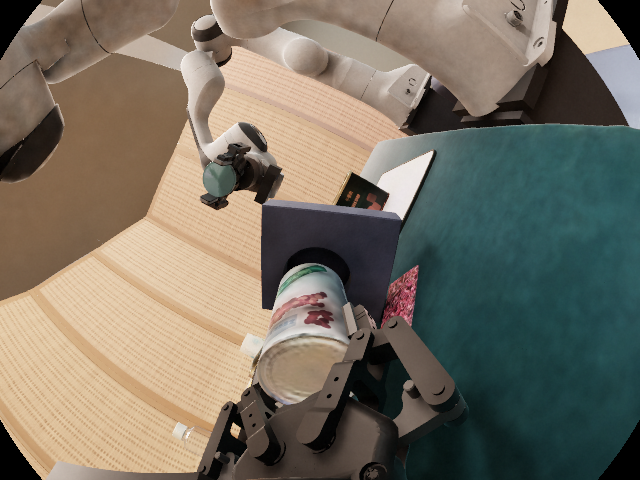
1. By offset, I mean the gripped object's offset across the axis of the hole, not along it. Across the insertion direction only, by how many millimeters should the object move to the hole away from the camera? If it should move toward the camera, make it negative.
-10.3 mm

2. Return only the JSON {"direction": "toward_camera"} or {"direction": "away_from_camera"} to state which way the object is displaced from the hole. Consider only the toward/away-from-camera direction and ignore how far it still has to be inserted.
{"direction": "away_from_camera"}

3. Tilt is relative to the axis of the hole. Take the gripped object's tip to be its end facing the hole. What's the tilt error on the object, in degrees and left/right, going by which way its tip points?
6° left

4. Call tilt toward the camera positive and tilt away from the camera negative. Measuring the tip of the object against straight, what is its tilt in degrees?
-6°

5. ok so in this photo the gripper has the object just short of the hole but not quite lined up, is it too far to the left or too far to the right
too far to the left
